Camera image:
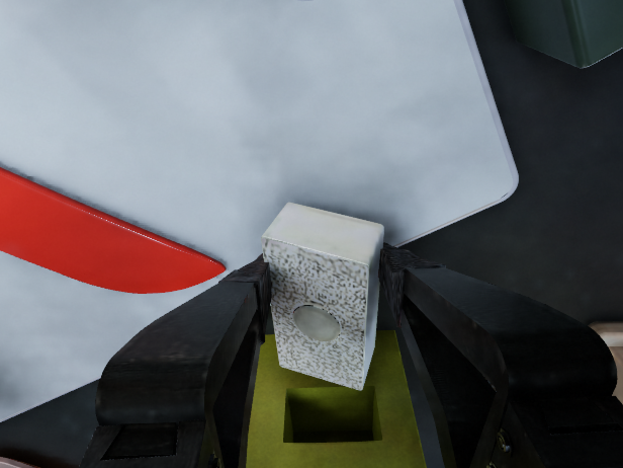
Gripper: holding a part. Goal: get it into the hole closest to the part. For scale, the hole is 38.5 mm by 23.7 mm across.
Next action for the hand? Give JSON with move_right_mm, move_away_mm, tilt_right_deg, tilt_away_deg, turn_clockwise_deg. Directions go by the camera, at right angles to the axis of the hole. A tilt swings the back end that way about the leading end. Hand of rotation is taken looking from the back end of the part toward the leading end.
{"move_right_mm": 0.1, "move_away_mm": -19.5, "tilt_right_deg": 0, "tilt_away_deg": 2, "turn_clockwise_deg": -21}
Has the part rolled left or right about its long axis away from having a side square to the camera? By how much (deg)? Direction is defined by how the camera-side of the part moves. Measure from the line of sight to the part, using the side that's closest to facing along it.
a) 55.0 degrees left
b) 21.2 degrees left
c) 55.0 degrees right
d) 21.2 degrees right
b
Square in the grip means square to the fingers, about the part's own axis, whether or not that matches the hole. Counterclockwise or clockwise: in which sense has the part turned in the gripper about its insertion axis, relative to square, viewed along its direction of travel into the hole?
Clockwise
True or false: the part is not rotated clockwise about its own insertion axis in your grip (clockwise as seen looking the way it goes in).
False
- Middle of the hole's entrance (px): (331, 413)
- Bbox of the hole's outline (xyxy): [282, 385, 382, 443]
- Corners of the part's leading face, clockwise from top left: (298, 327), (374, 348), (362, 392), (279, 366)
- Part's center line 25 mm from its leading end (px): (325, 318)
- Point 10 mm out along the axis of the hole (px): (330, 398)
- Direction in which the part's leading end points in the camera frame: [0.07, 0.81, 0.58]
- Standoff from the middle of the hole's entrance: 10.3 mm
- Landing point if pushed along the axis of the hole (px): (328, 371)
